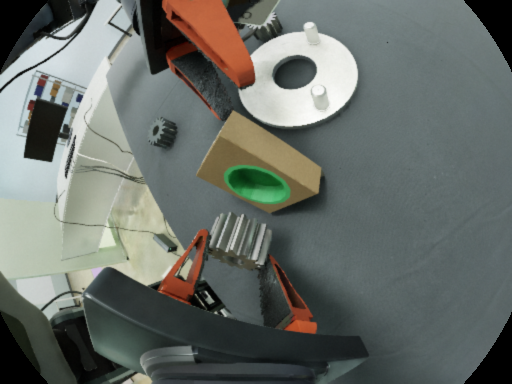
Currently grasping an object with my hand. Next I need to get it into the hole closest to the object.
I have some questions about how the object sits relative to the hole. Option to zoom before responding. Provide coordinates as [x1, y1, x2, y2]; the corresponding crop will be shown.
[200, 150, 350, 300]
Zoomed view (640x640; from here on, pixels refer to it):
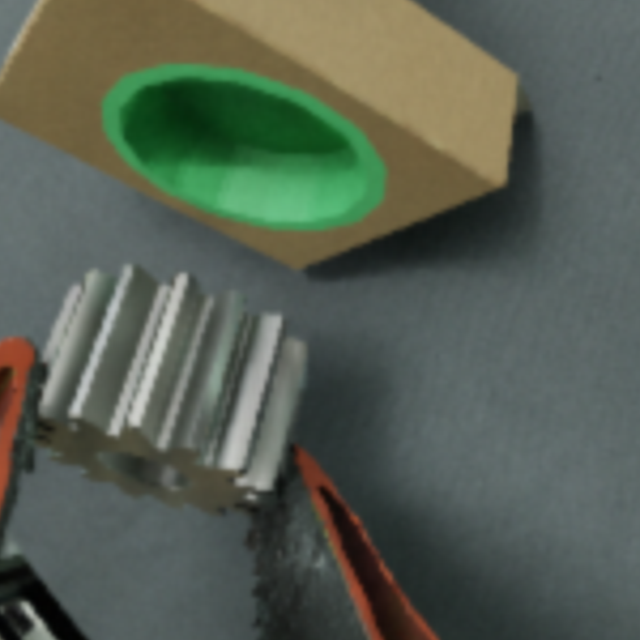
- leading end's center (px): [188, 333]
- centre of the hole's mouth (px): [240, 157]
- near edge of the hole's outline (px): [262, 89]
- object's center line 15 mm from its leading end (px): [162, 413]
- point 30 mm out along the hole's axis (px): [188, 317]
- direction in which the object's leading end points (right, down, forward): [0.25, -0.78, 0.58]
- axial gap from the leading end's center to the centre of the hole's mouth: 29.2 mm
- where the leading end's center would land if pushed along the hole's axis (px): [236, 186]

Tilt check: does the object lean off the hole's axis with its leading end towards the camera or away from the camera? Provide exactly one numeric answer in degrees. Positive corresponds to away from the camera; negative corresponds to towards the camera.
8

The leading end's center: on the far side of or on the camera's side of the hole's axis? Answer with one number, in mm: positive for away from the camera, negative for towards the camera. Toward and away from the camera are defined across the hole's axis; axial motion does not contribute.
11.0
